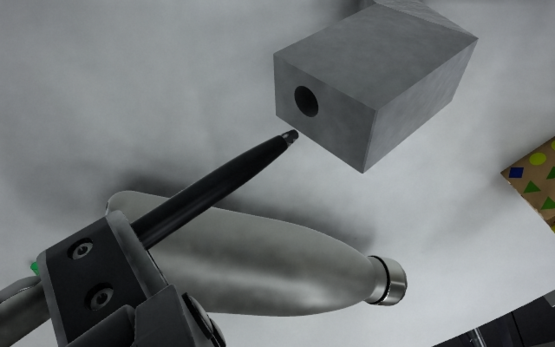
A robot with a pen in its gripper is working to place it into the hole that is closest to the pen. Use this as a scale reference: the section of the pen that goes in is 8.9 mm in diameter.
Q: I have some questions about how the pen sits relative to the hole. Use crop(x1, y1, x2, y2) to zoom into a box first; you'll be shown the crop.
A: crop(220, 10, 380, 170)
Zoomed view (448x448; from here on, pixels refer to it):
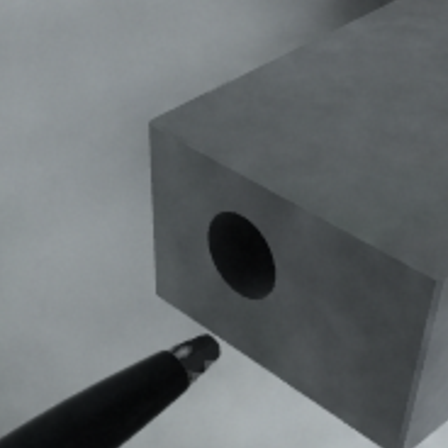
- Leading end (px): [213, 344]
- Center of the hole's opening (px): [240, 256]
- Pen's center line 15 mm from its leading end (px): [121, 404]
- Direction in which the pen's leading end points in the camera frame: [0.74, -0.52, 0.42]
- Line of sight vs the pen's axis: 59 deg
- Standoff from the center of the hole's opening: 10.9 mm
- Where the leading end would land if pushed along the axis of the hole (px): [273, 305]
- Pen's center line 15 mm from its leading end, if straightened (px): [122, 403]
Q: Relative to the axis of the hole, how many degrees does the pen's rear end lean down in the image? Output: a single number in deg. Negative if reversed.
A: 0
